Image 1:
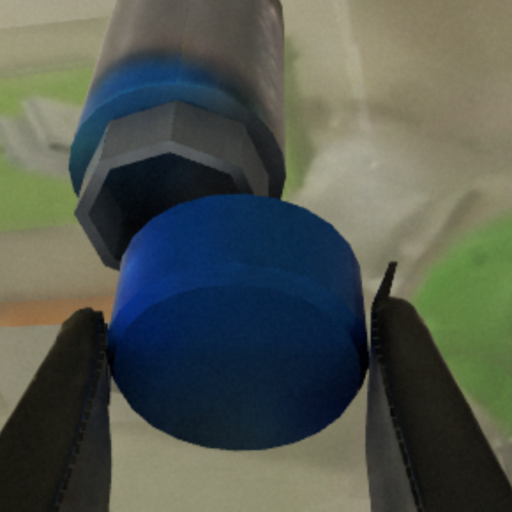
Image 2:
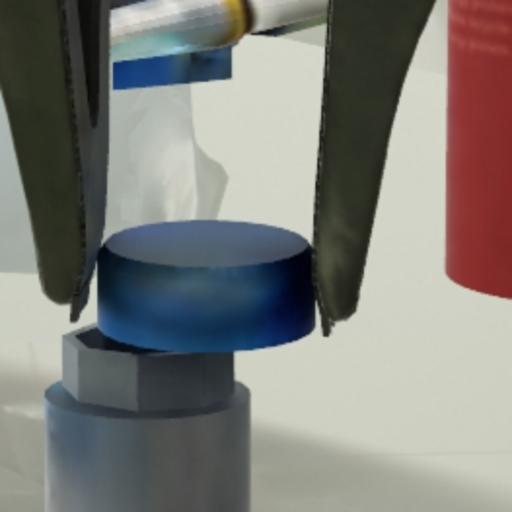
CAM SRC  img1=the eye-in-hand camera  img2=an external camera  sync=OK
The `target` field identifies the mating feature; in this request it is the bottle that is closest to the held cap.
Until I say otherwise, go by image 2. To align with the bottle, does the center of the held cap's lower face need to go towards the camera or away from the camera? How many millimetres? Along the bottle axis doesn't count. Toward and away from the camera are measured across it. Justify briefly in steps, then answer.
Image 2: leading end at (206, 323), bottle at (147, 336)
Image 1: leading end at (240, 284), bottle at (170, 218)
Let g be the gap along the axis, d the offset away from image 2's camera, and s the offset to the right in image 2
s ≈ 7.0 mm
In image 2 it looks 1.4 mm out along the axis: 0.97 g + 0.23 d = 1.4
In image 1 it looks 5.6 mm out along the axis: 0.72 g - 0.68 d - 0.16 s = 5.6
Solving: g = 3.0 mm, d = -6.7 mm
=> away, 6.7 mm
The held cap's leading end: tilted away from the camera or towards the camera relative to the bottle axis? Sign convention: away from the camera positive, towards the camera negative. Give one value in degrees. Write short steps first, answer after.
If it were straight, the held cap would be seen about 77° from end-on
It's seen about 75° from end-on
Its rear end leans 77 - 75 = 2° towards the camera, so its leading end points away from the camera
=> 2
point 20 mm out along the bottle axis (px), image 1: (145, 396)
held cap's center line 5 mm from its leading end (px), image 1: (238, 327)
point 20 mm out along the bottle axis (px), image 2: (147, 173)
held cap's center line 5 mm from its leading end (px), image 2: (206, 282)
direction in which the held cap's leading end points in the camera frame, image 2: [-0.01, 0.98, 0.19]
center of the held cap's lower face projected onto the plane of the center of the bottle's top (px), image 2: (206, 349)
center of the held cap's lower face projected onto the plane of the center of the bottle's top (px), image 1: (241, 261)
